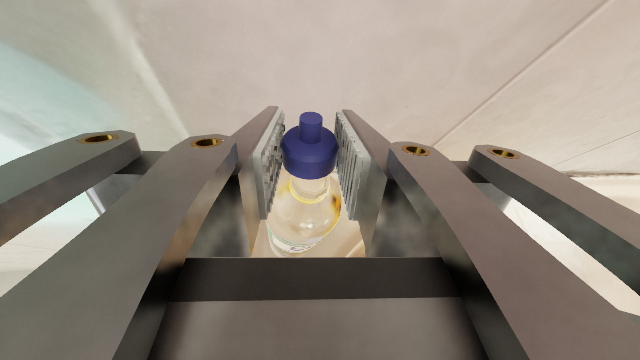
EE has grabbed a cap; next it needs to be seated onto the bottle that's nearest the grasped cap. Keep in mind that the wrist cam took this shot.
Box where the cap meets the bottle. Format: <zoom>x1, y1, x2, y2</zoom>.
<zoom>230, 100, 370, 240</zoom>
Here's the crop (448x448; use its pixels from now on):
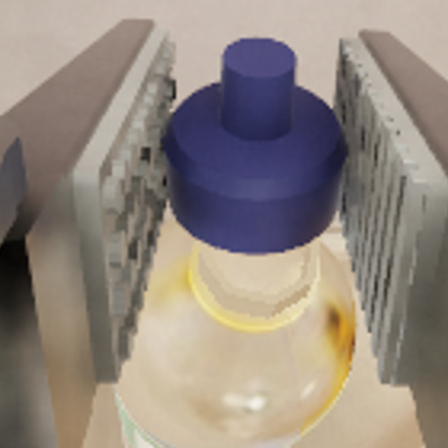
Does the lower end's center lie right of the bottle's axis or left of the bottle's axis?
Left
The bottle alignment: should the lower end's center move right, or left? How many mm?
Right, 3.6 mm
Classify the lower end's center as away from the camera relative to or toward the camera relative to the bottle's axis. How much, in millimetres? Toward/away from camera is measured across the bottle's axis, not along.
Away, 2.3 mm
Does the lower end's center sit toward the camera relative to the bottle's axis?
No
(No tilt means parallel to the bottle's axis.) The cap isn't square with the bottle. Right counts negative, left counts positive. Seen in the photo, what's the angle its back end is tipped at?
10°
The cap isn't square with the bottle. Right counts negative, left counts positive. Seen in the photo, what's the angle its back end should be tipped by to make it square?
-10°
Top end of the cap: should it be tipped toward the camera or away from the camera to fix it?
toward
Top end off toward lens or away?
away
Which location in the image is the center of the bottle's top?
[262, 246]
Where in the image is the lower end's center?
[254, 191]
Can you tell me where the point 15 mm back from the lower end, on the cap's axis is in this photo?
[257, 105]
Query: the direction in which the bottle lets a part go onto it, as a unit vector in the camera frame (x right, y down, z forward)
[-0.18, 0.42, 0.89]
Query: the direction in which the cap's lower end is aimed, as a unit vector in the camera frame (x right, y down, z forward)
[-0.06, 0.67, 0.74]
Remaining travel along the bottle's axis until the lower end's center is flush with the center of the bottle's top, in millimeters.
11.5 mm
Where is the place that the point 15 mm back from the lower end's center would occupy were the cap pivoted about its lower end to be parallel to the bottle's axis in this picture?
[270, 130]
